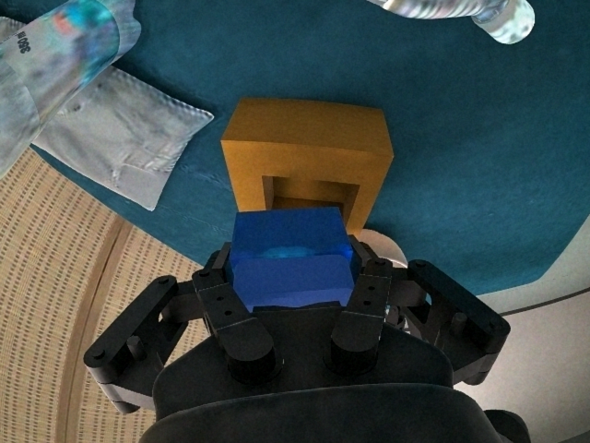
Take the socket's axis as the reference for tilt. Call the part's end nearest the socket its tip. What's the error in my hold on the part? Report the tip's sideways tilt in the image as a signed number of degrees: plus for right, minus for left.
-8.8°
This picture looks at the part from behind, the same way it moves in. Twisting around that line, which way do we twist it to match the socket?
Clockwise.
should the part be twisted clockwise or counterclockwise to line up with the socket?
clockwise
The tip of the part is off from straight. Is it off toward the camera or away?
away
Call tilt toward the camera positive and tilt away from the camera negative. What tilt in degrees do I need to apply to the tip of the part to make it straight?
+18.6°
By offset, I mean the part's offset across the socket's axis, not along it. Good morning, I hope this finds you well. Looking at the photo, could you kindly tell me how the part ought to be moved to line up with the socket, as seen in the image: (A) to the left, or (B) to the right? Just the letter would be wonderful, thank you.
B
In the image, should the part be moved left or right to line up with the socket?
Right
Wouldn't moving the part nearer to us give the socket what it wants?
No
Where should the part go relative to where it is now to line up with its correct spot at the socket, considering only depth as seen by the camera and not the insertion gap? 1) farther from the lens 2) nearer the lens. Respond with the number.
1
